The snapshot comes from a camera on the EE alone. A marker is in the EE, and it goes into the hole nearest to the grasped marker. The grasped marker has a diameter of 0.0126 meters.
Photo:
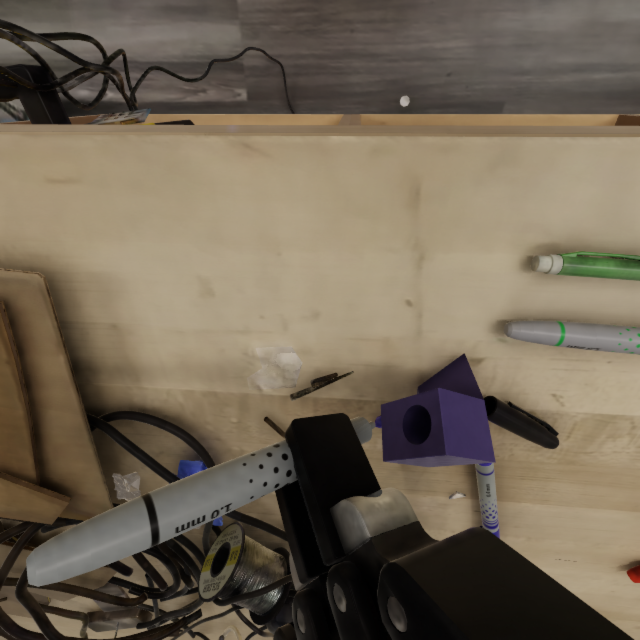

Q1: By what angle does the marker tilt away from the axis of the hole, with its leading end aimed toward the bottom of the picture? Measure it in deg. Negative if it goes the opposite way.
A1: -22
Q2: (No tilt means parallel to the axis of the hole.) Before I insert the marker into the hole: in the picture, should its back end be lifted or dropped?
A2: Lifted
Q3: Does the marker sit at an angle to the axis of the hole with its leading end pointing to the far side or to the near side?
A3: Far side
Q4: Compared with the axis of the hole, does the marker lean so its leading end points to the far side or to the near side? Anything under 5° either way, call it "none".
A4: Far side
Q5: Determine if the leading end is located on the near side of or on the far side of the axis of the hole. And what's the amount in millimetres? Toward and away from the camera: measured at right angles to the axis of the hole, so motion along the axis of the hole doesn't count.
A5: 2.7 mm to the far side
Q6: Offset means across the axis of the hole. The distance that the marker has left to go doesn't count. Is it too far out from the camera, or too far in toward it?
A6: Too far out from the camera, 2.7 mm.
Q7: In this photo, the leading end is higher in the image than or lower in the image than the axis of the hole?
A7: Lower
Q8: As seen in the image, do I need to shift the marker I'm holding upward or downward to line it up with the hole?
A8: upward
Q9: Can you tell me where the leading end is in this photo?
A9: [374, 424]
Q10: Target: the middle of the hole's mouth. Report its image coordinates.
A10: [416, 424]
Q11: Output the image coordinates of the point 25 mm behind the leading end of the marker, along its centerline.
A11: [325, 444]
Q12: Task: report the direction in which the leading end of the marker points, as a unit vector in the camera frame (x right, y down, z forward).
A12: [0.77, -0.09, 0.64]
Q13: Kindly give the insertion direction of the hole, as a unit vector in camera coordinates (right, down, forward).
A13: [0.85, 0.28, 0.45]
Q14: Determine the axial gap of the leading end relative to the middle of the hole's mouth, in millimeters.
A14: 19.3
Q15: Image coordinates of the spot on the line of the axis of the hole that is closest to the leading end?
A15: [379, 417]
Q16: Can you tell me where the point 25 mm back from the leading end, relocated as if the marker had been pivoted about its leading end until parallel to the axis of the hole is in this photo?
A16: [319, 414]
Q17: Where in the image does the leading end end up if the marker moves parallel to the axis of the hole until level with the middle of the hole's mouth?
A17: [410, 430]
